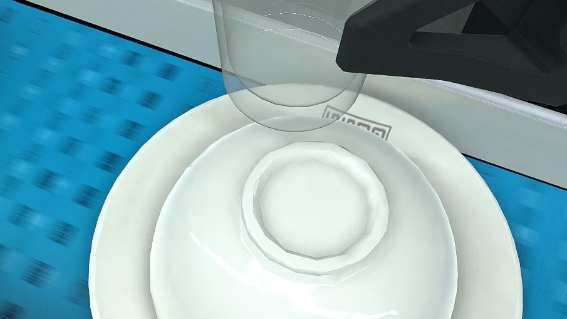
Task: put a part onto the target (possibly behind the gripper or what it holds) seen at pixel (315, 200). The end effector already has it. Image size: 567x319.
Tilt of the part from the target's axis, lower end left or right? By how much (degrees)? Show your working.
Lower end at (291, 79)
30 mm back along its center line: (300, 2)
If it were straight, that would be at (300, 1)
The difference has a component of 0.5 px right
At about 4.0 px/mm, that's 0.5 / 4.0 = 0.1 mm
Its tail end leans asin(0.1 / 30) = 0° that way
Final answer: 0°
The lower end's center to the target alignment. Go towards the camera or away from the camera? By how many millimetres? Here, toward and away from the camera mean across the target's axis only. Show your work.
Lower end at (291, 79), target at (315, 200)
Gap along the axis ≈ 23.5 mm
Pushed straight on, it lands at (286, 125)
Its miss has a component of 69.7 px away from the camera
Scale that way ≈ 2.65 px/mm
Offset = 69.7 / 2.65 = 26.3 mm
Final answer: 26.3 mm towards
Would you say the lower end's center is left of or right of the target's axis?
left
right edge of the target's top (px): (391, 213)
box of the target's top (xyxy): [242, 139, 389, 271]
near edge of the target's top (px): (305, 271)
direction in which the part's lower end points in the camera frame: [-0.02, 0.48, 0.87]
